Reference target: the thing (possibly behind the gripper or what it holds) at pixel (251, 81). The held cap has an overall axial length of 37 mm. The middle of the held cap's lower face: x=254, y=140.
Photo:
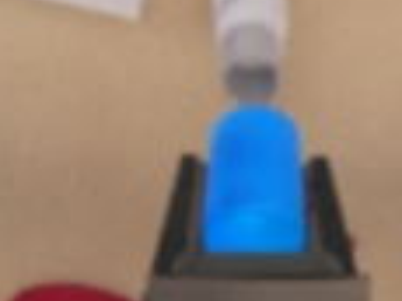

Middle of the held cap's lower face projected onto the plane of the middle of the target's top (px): x=253, y=90
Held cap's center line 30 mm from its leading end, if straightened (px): x=256, y=216
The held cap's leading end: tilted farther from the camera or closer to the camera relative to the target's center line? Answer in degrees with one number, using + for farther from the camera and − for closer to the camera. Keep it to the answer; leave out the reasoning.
-3
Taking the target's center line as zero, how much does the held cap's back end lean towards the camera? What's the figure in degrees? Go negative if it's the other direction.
-3
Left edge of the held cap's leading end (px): x=210, y=140
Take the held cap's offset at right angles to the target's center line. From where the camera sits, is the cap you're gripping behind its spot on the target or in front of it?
Behind
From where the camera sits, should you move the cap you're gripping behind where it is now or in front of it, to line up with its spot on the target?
In front
